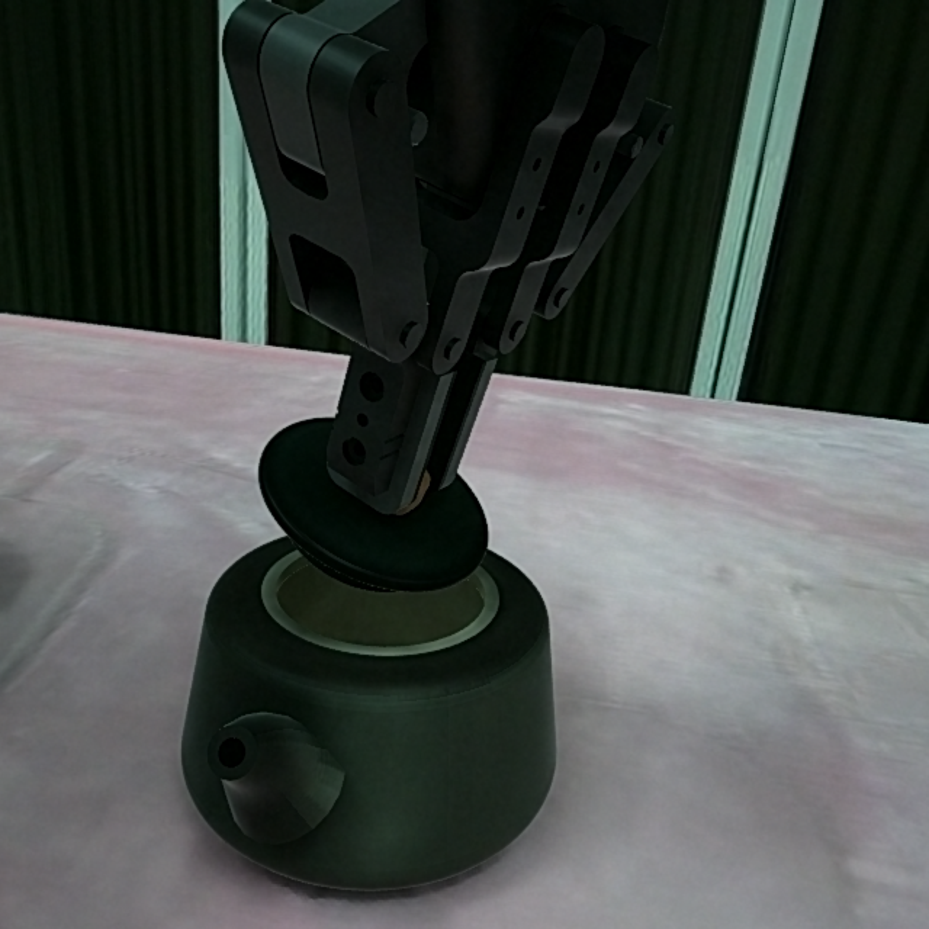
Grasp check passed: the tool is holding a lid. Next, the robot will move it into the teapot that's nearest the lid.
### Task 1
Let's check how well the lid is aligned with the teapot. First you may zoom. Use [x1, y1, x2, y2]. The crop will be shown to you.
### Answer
[130, 320, 610, 800]
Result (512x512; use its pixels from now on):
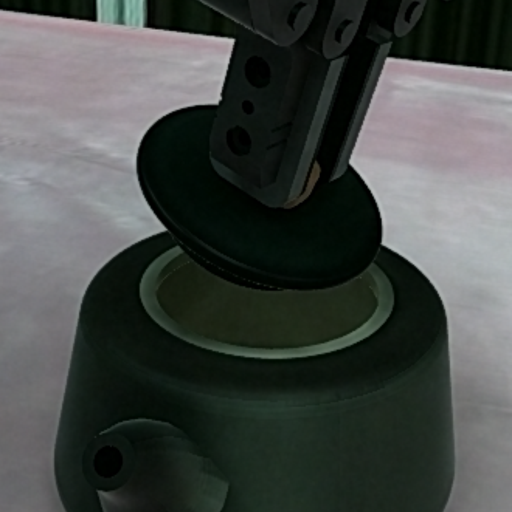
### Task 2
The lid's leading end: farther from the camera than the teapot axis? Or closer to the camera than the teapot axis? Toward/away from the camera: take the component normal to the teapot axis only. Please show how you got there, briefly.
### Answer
Lower end at (246, 225), teapot at (268, 285)
Gap along the axis ≈ 11.4 mm
Pushed straight in, it lands at (244, 267)
Its miss has a component of 17.4 px farther from the camera
Scale that way ≈ 2.04 px/mm
Offset = 17.4 / 2.04 = 8.5 mm
So: Farther
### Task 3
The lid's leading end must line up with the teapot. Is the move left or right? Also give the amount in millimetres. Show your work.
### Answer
Lower end at (246, 225), teapot at (268, 285)
Gap along the axis ≈ 11.4 mm
Pushed straight in, it lands at (244, 267)
Its miss has a component of 25.5 px left
Scale that way ≈ 4.18 px/mm
Offset = 25.5 / 4.18 = 6.1 mm
So: 6.1 mm right
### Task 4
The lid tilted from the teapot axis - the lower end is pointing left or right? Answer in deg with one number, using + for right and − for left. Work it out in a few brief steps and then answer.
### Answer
Lower end at (246, 225)
10 mm back along its center line: (261, 195)
If it were straight, that would be at (248, 187)
The difference has a component of 13.8 px right
At about 4.28 px/mm, that's 13.8 / 4.28 = 3.2 mm
Its back end leans asin(3.2 / 10) = 19° that way, so its lower end points left
So: -19
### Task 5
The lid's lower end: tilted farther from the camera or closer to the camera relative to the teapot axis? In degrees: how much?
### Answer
14° farther
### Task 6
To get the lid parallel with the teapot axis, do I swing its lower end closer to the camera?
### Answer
Yes
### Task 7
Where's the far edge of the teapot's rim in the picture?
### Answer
(270, 235)
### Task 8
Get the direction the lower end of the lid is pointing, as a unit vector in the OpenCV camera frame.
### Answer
[-0.42, 0.74, 0.52]
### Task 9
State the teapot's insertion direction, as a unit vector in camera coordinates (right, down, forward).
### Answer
[-0.09, 0.93, 0.37]
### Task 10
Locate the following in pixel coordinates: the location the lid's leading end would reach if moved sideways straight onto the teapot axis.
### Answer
(271, 243)
